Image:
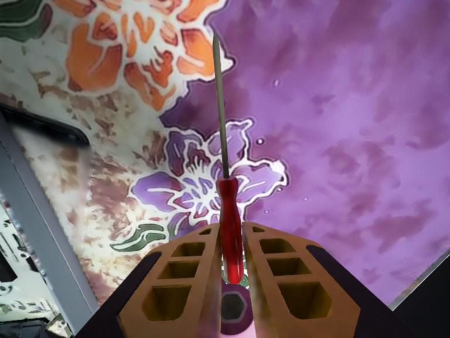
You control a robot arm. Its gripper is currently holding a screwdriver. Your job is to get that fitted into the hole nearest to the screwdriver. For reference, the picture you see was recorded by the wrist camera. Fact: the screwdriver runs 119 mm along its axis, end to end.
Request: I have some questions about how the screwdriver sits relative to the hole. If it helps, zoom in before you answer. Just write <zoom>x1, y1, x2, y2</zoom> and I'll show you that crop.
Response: <zoom>180, 198, 320, 338</zoom>
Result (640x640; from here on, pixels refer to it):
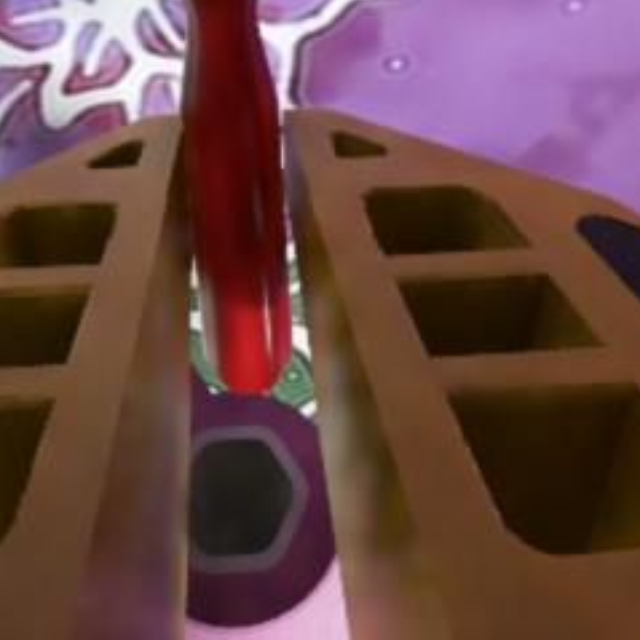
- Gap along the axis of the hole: 18 mm
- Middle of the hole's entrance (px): [234, 493]
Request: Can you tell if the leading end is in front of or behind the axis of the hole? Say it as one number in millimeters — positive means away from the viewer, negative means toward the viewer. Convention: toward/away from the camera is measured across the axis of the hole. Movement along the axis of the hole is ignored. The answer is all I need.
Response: +1
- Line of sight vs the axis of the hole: 33°
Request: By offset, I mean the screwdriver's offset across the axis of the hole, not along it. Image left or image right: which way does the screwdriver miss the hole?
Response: Image right
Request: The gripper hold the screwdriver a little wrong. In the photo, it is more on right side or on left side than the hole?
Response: Right side
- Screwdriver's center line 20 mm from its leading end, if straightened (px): [236, 238]
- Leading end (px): [250, 370]
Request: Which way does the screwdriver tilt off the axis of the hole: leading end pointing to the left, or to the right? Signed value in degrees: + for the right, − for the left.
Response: -1
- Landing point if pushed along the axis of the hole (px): [261, 478]
